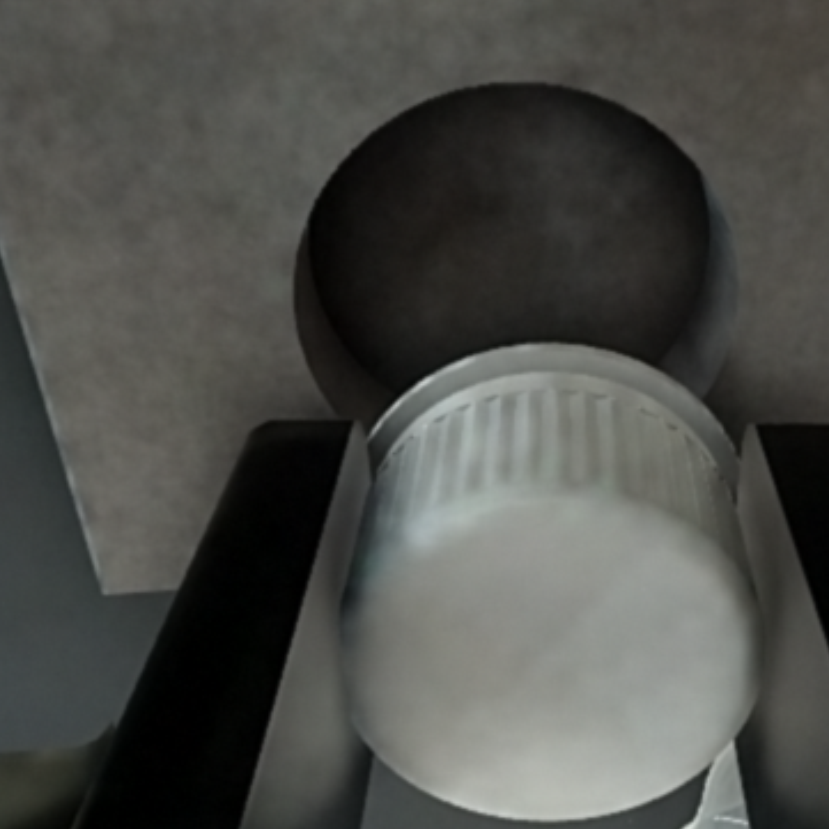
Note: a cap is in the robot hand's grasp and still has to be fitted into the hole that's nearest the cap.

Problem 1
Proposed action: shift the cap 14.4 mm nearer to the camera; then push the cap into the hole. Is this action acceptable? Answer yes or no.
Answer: No. Tilt the cap's back end 4.1° to the right, pivoting on its leading end. Then make that move, and guide it straight in.
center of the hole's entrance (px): [519, 310]
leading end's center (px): [549, 519]
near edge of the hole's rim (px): [489, 83]
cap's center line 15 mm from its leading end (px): [550, 663]
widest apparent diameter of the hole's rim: 446 px
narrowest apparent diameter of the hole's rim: 411 px
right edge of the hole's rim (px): [738, 282]
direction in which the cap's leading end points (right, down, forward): [-0.02, -0.55, 0.83]
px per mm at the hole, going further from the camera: 14.3
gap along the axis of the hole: 3.1 mm
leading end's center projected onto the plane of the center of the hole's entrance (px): [546, 495]
